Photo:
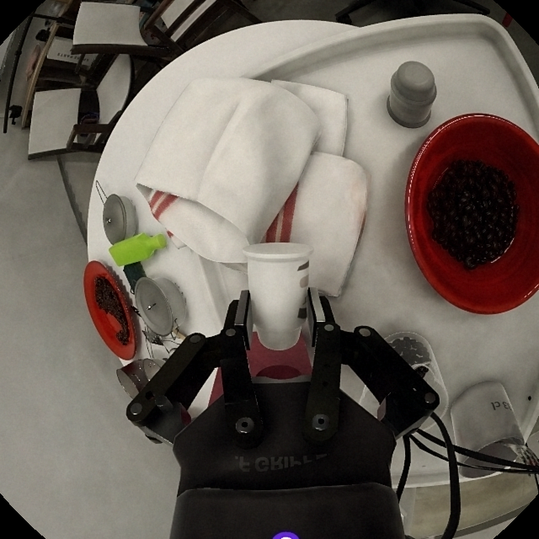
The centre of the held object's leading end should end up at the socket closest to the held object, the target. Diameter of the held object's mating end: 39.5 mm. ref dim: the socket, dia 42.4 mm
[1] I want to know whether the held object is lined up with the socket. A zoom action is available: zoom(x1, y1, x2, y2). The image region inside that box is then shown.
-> zoom(160, 210, 440, 490)
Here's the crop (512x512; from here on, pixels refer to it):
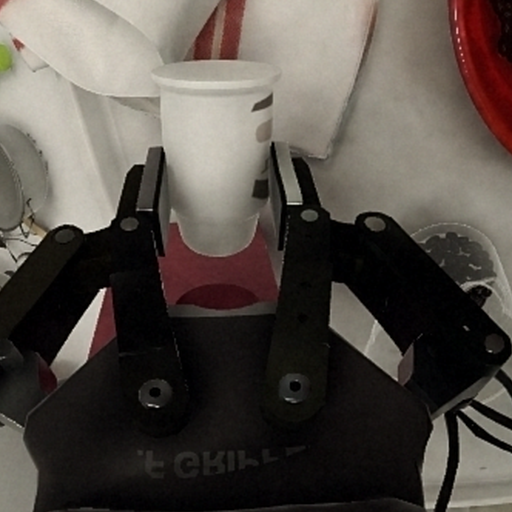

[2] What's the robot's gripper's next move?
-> Move the held object 10.6 mm away from the viewer. Then slide it straight in.

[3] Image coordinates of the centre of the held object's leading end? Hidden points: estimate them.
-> (217, 243)

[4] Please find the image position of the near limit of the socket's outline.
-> (218, 339)

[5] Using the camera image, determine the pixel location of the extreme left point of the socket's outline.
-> (173, 310)

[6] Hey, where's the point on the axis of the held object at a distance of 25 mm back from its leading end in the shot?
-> (217, 188)

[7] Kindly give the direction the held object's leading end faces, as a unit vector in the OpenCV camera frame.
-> [0.02, 0.97, 0.25]

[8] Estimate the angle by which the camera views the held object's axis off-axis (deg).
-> 58

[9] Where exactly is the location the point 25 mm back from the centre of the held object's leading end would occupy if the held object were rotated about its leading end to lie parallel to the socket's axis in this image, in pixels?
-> (215, 188)
